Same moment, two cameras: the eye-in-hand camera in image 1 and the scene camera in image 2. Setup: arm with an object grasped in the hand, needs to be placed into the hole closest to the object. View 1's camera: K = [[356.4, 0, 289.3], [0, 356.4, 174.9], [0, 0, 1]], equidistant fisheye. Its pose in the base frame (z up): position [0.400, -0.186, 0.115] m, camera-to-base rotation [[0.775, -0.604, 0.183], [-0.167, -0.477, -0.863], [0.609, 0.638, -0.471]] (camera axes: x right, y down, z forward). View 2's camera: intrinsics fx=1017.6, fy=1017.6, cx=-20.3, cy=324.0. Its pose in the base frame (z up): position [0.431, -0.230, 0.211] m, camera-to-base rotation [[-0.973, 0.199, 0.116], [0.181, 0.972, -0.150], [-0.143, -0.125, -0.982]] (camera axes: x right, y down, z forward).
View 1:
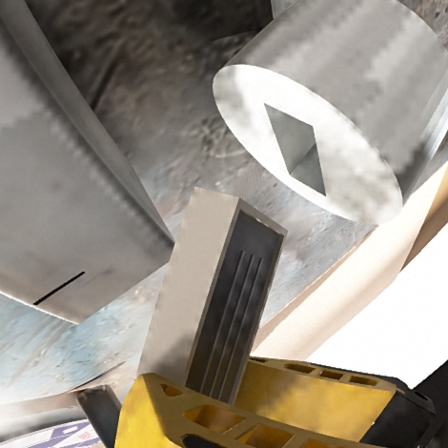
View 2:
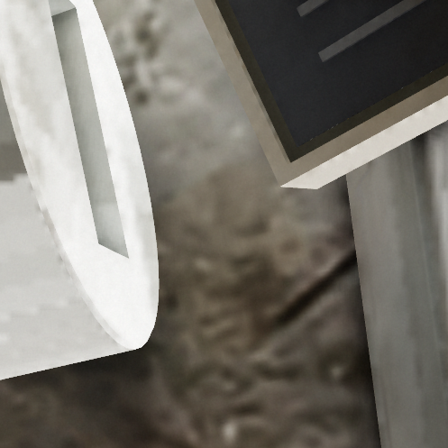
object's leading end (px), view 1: (247, 211)
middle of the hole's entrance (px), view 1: (298, 155)
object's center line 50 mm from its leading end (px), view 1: (199, 365)
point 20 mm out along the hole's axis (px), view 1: (260, 204)
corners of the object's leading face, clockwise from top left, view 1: (194, 186), (239, 197), (288, 230), (253, 221)
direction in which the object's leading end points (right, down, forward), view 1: [0.29, -0.92, 0.26]
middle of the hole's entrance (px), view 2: (86, 117)
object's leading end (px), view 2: (242, 66)
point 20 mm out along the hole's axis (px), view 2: (215, 76)
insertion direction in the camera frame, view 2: [-0.90, 0.23, 0.37]
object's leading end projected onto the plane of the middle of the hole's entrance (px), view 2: (89, 115)
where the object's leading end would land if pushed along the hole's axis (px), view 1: (293, 154)
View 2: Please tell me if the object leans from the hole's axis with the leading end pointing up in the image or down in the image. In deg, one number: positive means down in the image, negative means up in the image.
15
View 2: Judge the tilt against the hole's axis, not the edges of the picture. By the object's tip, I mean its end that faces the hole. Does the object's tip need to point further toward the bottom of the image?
No
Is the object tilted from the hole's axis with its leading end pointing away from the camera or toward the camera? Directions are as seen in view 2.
away
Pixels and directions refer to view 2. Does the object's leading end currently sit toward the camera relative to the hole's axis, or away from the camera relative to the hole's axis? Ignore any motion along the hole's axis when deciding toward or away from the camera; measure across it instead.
away
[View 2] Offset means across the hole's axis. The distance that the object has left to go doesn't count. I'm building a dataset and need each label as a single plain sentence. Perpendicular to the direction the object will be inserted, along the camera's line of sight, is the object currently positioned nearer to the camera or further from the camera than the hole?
It is positioned further from the camera.
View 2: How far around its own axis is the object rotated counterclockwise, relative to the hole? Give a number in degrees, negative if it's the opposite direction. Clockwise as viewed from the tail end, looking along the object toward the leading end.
3
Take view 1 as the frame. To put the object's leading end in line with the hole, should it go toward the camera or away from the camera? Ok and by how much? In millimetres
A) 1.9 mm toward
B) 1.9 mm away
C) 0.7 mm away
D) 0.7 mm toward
A
